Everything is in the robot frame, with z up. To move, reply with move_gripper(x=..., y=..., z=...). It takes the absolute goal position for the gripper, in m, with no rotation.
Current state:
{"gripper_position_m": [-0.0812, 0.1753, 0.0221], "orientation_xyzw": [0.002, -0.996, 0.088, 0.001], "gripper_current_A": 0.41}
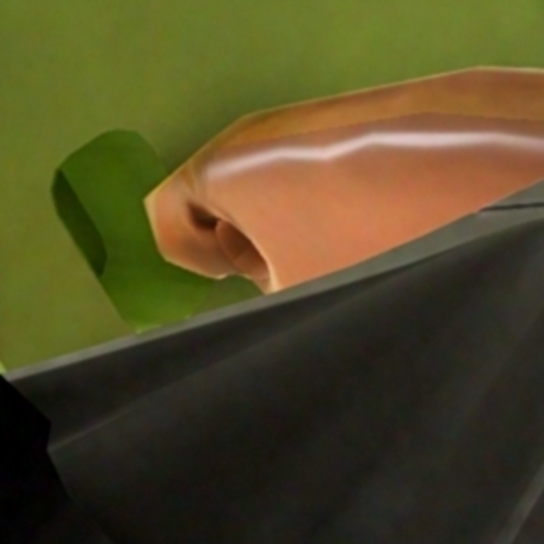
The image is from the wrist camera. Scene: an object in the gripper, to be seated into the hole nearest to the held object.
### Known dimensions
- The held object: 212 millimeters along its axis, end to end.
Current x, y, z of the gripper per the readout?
[-0.0812, 0.1753, 0.0221]
